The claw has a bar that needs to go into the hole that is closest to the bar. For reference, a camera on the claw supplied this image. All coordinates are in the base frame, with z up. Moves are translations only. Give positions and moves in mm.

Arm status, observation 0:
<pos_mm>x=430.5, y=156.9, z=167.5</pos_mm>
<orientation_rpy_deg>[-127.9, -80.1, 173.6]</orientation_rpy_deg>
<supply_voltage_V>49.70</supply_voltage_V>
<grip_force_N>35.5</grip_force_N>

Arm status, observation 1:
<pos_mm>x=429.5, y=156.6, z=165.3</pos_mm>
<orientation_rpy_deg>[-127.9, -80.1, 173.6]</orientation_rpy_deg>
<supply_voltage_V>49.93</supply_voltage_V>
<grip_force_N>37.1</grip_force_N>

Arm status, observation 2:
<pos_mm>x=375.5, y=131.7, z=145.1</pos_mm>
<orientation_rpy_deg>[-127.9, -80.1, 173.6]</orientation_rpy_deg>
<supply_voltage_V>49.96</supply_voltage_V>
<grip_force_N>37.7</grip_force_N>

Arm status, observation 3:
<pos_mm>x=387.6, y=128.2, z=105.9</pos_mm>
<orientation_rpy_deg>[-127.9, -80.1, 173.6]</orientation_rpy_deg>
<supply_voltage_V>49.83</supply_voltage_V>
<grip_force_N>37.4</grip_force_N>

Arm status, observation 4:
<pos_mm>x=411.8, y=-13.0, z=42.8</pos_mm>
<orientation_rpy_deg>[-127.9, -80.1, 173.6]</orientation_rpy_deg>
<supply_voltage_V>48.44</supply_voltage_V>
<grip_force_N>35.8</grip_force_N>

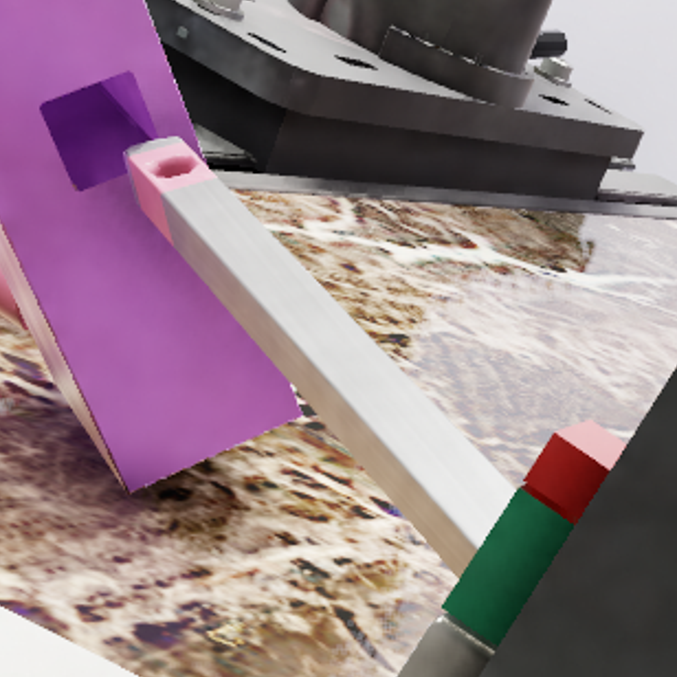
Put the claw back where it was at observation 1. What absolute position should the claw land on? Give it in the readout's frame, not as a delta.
x=429.5, y=156.6, z=165.3

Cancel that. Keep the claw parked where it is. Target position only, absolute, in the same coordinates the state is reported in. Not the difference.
x=411.8, y=-13.0, z=42.8

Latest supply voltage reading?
48.44 V
